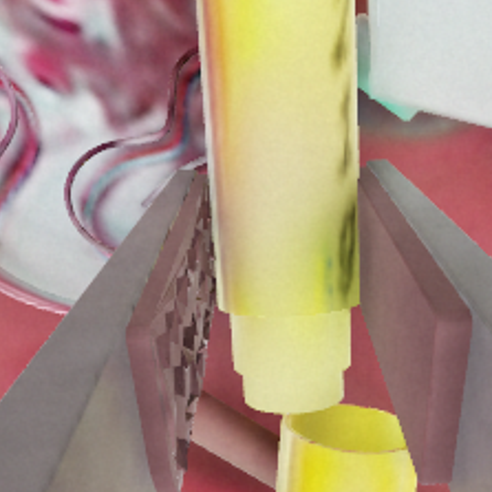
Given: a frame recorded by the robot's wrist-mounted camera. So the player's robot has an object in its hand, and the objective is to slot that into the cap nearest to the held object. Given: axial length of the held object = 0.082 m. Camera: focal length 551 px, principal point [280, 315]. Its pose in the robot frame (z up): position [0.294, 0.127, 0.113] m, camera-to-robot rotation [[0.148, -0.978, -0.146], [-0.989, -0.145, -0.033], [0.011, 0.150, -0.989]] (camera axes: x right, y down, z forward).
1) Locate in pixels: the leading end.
[293, 395]
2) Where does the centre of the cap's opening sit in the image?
[350, 426]
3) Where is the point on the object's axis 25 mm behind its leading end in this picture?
[287, 252]
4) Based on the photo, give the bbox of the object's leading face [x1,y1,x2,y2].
[244, 380, 343, 413]
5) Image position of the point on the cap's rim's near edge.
[352, 451]
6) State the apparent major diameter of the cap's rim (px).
122
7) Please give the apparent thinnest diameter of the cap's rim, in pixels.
43
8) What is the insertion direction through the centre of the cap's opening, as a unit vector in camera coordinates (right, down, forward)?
[-0.07, 0.98, 0.17]
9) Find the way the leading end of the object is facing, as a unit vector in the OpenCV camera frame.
[0.05, 0.98, 0.19]
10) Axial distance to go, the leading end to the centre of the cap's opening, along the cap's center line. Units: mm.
4.5 mm
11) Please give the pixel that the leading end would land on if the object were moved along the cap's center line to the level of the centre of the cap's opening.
[291, 420]
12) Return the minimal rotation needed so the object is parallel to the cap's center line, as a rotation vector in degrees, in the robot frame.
[0, 1, -7]
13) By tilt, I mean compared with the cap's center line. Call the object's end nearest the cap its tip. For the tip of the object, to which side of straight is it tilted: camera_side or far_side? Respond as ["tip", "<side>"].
["tip", "far_side"]
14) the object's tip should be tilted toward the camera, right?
yes
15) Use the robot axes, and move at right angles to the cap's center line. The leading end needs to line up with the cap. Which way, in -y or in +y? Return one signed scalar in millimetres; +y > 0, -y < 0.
-10.3
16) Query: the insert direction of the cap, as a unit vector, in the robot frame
[-1.00, -0.08, -0.02]
